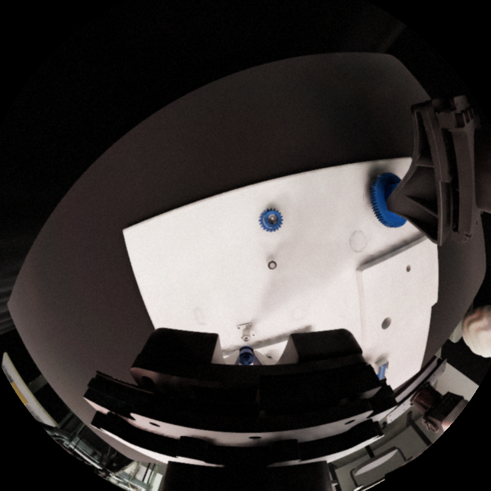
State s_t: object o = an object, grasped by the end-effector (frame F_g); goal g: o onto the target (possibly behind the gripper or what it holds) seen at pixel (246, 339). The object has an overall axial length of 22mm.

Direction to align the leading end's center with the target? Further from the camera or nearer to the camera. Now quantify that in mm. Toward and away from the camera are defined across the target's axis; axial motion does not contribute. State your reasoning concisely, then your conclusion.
Leading end at [246, 352], target at [246, 339]
Gap along the axis ≈ 17.8 mm
Pushed straight on, it lands at [245, 342]
Its miss has a component of 3.1 px further from the camera
Scale that way ≈ 0.84 px/mm
Offset = 3.1 / 0.84 = 3.7 mm
=> Nearer, 3.7 mm
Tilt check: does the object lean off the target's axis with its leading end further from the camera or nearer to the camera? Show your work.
If it were straight, the object would be seen about 36° from end-on
It's seen about 24° from end-on
Its rear end leans 36 - 24 = 12° nearer to the camera, so its leading end points further from the camera
=> Further
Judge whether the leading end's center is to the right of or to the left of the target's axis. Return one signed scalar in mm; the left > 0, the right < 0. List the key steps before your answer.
Leading end at [246, 352], target at [246, 339]
Gap along the axis ≈ 17.8 mm
Pushed straight on, it lands at [245, 342]
Its miss has a component of 0.6 px to the left
Scale that way ≈ 1.04 px/mm
Offset = 0.6 / 1.04 = 0.6 mm
=> 0.6
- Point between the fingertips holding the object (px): [245, 354]
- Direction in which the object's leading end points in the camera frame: [-0.01, 0.15, 0.99]
